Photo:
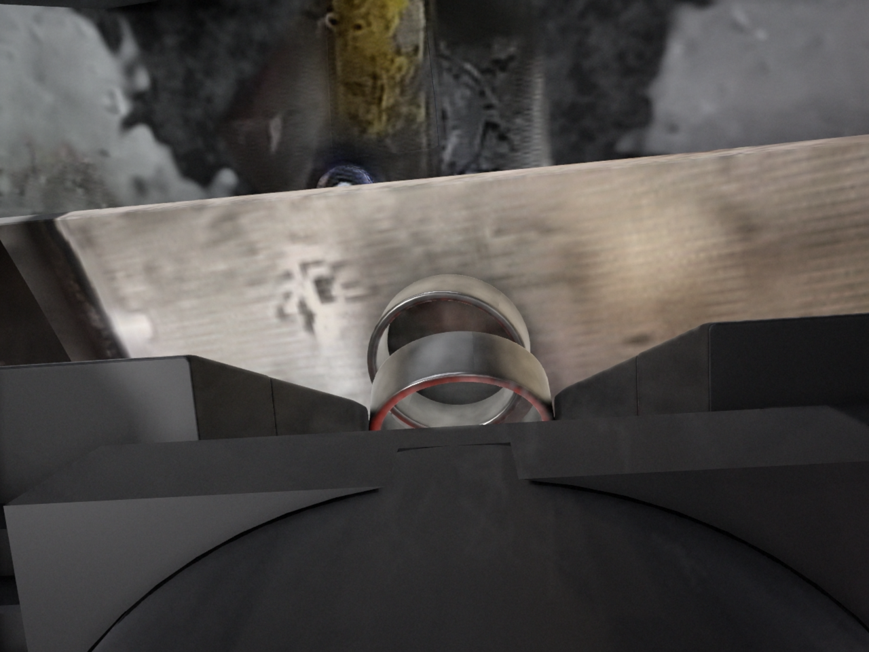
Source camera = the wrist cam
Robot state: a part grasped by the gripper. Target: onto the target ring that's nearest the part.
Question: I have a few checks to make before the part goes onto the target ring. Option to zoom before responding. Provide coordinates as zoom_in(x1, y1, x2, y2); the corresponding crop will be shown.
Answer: zoom_in(340, 200, 650, 510)
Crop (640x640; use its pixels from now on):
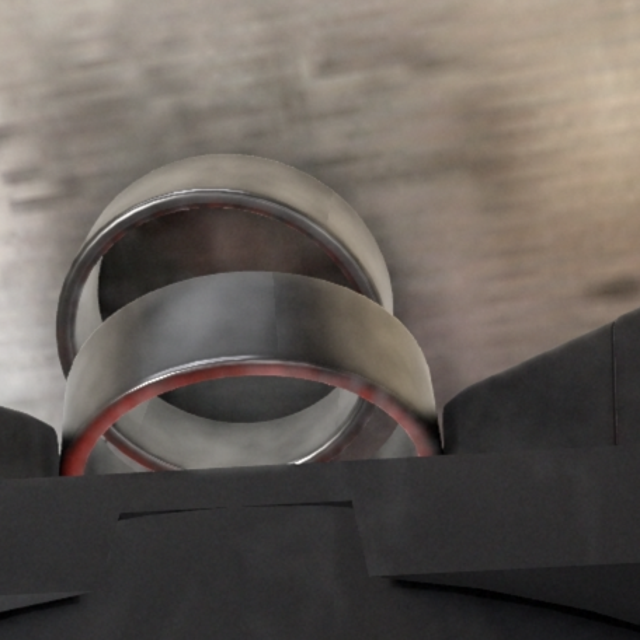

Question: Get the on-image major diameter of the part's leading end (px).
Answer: 365 px

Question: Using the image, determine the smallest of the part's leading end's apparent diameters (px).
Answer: 243 px

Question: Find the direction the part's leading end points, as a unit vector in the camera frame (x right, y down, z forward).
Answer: [-0.01, -0.68, 0.73]

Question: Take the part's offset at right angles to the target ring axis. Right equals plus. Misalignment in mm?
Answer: 4.5 mm

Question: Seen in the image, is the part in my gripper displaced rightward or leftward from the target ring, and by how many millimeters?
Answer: Rightward, 4.5 mm

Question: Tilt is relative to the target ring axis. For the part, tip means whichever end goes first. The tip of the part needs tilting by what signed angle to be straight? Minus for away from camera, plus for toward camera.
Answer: -17°

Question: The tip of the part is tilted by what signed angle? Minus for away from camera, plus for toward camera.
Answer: +17°

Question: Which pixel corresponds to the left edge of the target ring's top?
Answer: (55, 302)

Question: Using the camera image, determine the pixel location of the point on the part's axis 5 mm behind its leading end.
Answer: (249, 437)

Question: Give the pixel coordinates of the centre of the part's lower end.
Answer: (247, 400)

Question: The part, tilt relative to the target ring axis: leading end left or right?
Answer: left

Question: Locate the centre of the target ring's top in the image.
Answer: (219, 347)

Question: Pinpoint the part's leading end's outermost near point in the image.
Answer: (298, 271)

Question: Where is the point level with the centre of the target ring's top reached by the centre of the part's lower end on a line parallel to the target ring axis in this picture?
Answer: (259, 350)

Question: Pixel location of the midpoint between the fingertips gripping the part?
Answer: (262, 454)
